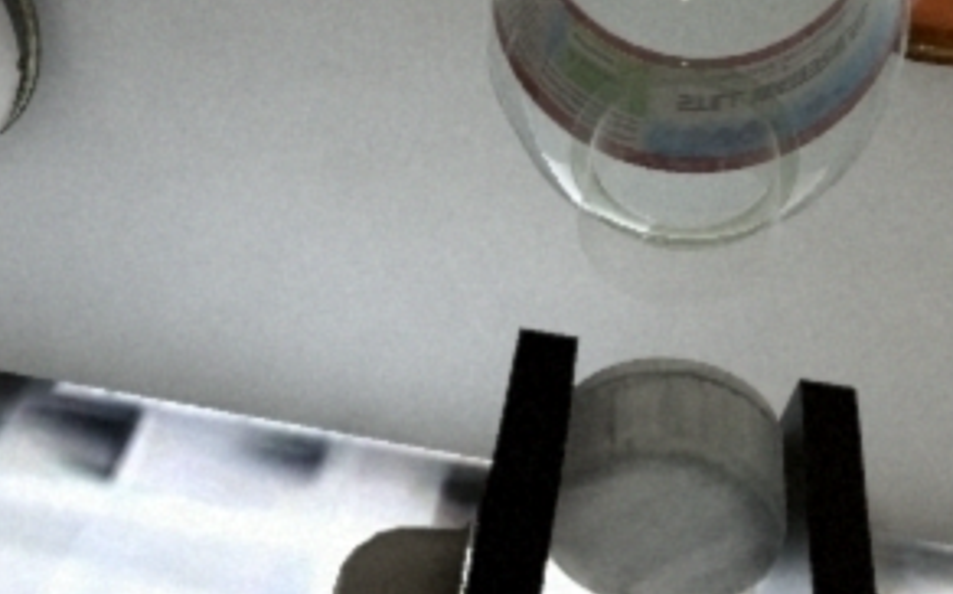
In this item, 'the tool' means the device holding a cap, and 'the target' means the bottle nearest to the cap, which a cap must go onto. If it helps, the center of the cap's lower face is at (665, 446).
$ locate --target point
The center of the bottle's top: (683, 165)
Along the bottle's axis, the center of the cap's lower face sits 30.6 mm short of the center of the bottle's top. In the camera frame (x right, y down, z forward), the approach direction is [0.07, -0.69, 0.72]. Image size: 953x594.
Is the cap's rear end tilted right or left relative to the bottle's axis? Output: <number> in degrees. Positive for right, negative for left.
1
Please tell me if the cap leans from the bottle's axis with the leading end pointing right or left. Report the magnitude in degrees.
Left, 1°
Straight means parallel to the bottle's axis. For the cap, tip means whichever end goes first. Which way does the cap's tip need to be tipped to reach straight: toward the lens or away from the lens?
Toward the lens, by 6°.
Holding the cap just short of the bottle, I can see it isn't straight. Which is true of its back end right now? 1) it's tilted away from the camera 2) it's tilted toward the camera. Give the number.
2
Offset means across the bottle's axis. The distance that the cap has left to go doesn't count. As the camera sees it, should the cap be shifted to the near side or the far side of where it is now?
the near side
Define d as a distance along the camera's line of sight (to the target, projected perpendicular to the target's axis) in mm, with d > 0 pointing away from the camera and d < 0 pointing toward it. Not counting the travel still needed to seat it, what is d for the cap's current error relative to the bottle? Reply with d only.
19.4
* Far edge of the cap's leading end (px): (660, 523)
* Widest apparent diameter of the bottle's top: 230 px
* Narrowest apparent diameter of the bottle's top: 186 px
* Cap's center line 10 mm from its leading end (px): (663, 509)
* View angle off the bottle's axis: 36°
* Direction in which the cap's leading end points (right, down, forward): [0.05, -0.62, 0.79]
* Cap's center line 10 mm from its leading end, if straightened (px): (661, 514)
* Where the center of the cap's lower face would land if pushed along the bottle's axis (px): (677, 276)
